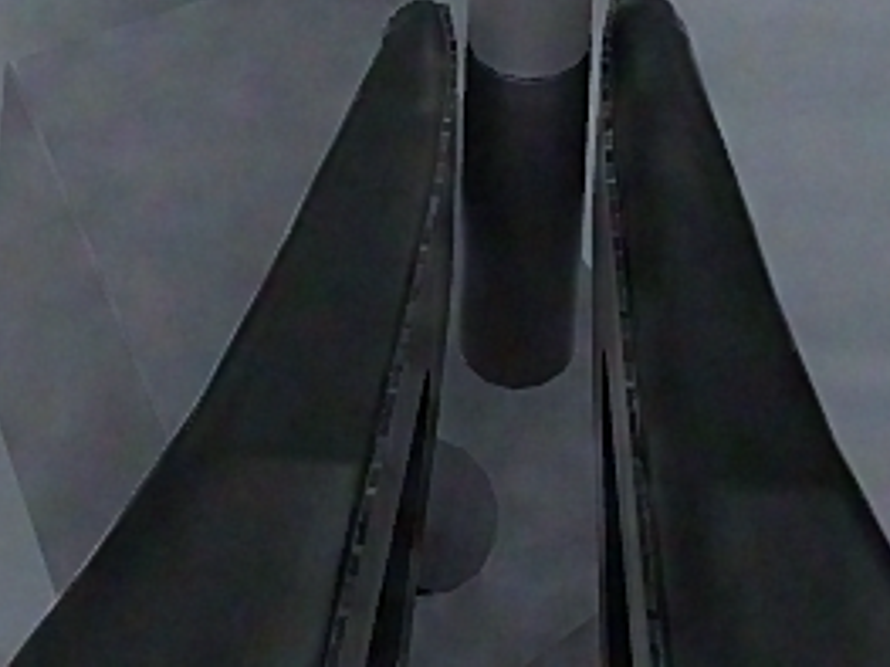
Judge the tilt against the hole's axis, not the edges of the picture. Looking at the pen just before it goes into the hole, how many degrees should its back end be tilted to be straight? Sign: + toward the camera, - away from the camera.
+4°

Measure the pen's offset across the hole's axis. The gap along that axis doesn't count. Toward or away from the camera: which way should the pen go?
Away from the camera

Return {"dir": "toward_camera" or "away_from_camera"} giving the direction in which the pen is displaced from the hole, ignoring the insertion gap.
{"dir": "toward_camera"}

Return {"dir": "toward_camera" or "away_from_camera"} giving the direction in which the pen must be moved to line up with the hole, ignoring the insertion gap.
{"dir": "away_from_camera"}

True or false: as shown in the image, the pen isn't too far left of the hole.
True

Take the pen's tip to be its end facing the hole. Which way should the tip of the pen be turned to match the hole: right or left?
Left

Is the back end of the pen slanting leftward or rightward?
It slants leftward.

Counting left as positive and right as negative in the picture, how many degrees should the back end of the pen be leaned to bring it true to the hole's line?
-9°
